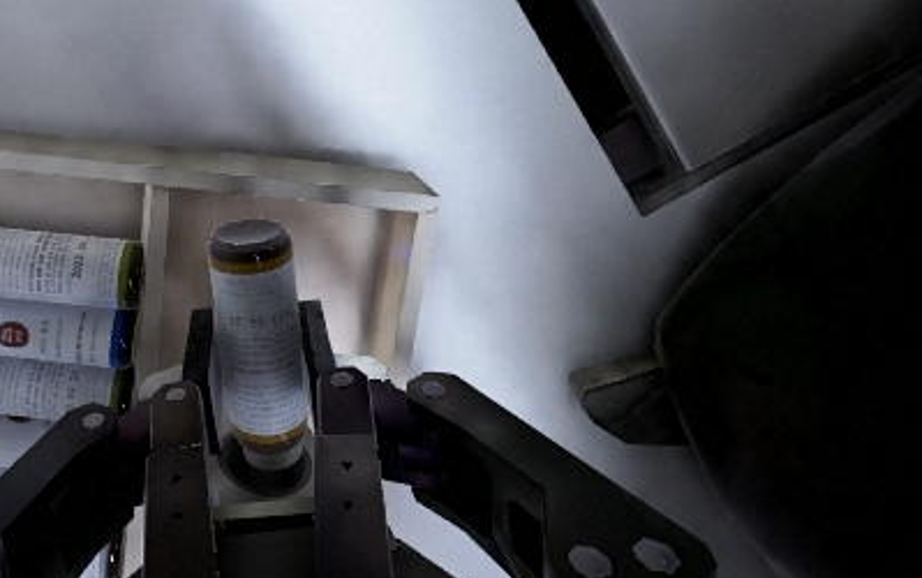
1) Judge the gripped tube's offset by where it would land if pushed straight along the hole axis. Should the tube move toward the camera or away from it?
toward
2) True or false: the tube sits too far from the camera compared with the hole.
True
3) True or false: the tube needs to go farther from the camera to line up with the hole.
False
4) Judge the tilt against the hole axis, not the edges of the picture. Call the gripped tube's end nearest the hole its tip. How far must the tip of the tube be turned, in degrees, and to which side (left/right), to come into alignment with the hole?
13 degrees, left
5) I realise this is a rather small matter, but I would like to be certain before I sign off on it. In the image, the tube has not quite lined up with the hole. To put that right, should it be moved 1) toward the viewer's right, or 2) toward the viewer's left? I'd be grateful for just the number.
2
